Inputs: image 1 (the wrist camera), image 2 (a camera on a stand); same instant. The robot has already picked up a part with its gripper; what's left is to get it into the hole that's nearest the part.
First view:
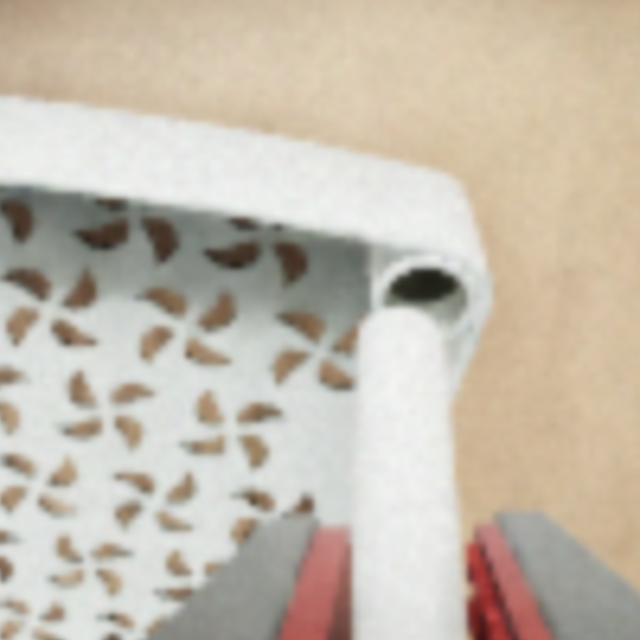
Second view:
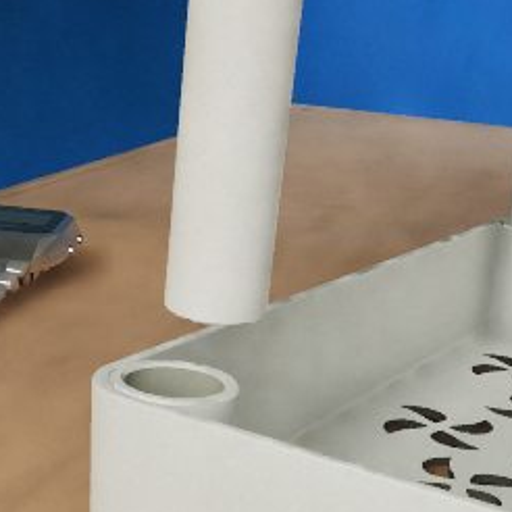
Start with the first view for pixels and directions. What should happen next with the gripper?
Swing the part's back end 3.6° farther from the camera, pivoting on its leading end. Shift the part 0.42 cm right. Then push it straight in.
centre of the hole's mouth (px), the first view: (426, 303)
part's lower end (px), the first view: (400, 342)
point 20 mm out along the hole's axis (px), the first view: (434, 384)
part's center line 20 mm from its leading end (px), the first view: (402, 424)
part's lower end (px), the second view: (215, 308)
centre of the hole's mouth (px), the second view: (174, 380)
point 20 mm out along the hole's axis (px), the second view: (187, 218)
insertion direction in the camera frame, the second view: [-0.07, 0.94, 0.33]
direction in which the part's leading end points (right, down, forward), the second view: [-0.07, 0.92, 0.39]
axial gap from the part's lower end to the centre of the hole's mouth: 0.97 cm
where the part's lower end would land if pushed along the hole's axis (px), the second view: (208, 385)
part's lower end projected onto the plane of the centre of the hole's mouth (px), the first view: (397, 305)
